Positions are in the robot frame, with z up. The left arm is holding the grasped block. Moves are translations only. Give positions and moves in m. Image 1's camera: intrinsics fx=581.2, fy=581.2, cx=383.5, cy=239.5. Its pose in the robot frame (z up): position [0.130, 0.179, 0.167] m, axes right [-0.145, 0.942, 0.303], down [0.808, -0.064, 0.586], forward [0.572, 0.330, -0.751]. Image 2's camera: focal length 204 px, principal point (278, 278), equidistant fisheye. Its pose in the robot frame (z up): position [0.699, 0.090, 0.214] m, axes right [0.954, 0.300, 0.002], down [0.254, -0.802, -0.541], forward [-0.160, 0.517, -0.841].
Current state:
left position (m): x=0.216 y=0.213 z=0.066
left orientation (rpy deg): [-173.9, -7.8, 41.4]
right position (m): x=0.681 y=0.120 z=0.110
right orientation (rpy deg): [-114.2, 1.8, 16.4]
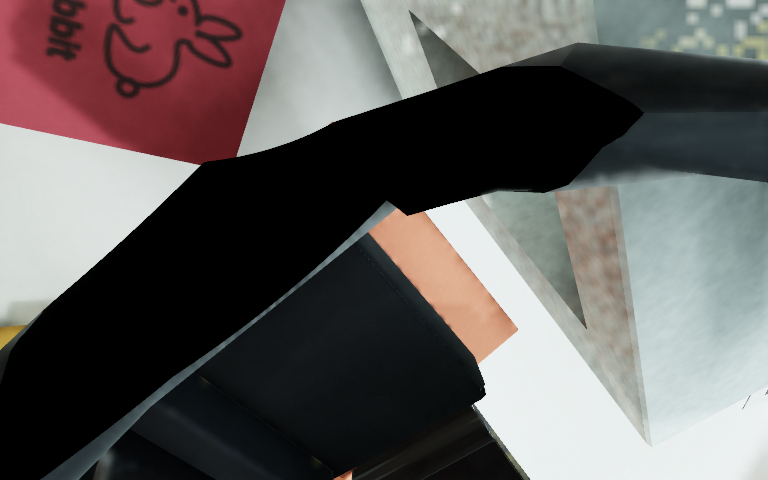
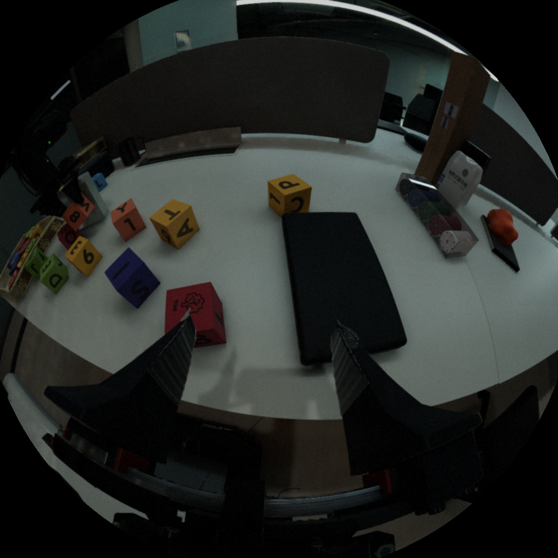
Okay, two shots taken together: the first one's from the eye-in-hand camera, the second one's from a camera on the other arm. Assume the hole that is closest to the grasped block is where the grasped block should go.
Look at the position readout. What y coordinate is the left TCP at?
0.213 m
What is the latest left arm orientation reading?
[-173.9, -7.8, 41.4]
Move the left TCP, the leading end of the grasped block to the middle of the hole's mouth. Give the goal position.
x=0.194 y=0.218 z=0.084
